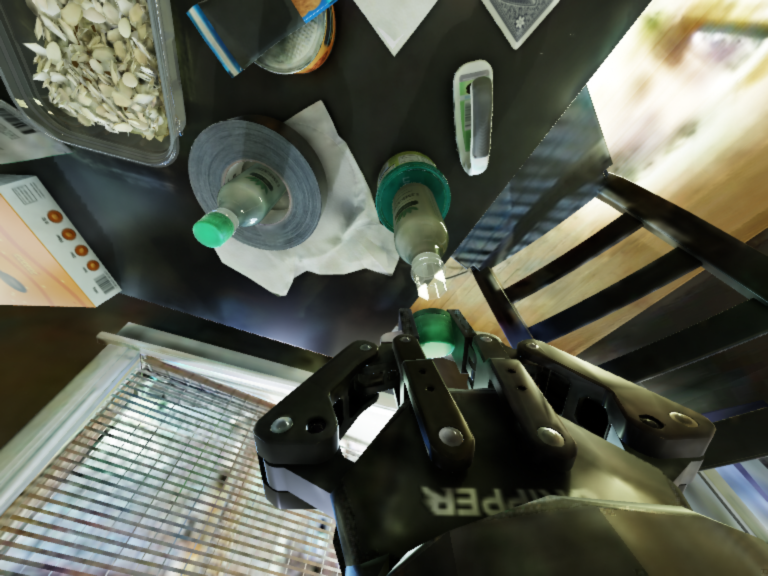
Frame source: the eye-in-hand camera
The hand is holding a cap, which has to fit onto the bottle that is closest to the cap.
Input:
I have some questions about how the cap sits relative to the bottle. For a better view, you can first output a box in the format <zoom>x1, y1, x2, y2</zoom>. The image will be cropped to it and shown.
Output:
<zoom>380, 240, 490, 350</zoom>
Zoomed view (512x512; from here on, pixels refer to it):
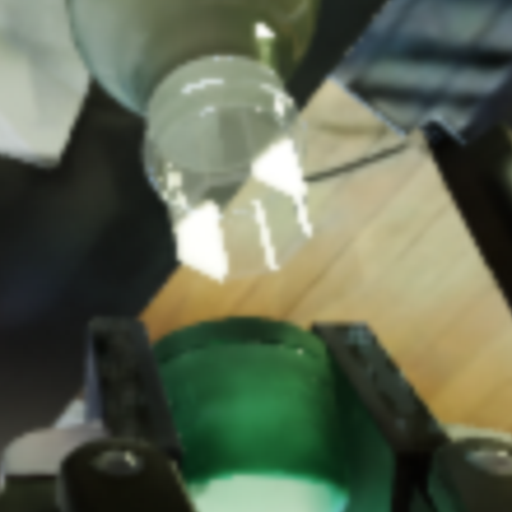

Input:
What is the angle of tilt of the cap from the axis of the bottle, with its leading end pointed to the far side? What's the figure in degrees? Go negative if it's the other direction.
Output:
-15

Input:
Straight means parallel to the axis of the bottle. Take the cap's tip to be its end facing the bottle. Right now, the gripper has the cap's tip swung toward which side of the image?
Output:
Right

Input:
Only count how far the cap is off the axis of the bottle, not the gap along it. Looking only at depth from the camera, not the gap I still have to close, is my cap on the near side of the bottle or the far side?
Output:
It's on the far side.

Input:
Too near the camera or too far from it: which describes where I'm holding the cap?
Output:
Too far from it.
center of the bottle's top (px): [241, 227]
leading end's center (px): [230, 366]
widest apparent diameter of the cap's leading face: 194 px
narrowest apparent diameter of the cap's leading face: 95 px
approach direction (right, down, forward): [0.00, -0.62, 0.78]
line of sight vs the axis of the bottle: 40°
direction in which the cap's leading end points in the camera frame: [0.00, -0.80, 0.60]
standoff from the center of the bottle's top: 25 mm
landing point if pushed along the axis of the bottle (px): [208, 245]
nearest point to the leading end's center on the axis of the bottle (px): [268, 348]
